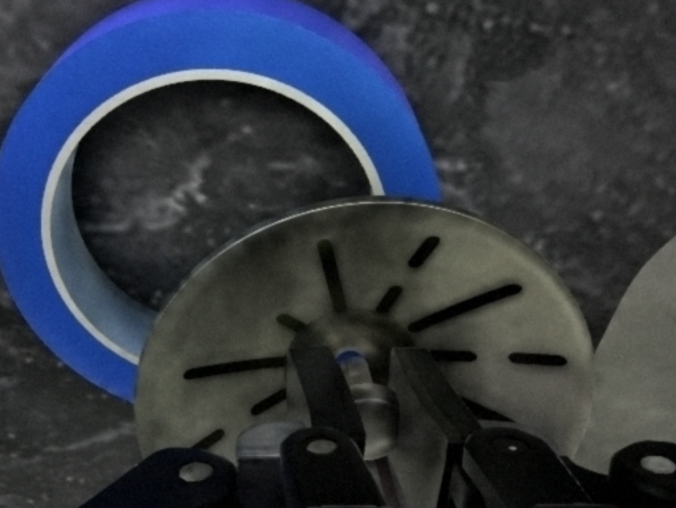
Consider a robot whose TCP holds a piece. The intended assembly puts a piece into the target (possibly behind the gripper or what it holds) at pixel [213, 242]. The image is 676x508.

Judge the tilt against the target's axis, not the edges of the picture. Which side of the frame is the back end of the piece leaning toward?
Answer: Right

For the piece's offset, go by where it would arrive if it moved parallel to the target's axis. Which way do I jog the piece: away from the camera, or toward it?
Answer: toward

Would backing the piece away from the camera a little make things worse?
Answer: Yes

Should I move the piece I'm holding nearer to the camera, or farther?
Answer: I should move it nearer.

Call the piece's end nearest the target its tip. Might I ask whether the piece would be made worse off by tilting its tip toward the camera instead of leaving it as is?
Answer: No

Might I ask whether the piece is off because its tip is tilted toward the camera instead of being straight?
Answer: No

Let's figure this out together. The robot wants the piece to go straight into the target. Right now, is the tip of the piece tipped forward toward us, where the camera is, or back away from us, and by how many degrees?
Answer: Back away from us, 2 degrees.

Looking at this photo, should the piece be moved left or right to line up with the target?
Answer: It should be moved left.

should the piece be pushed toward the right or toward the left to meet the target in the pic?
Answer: toward the left
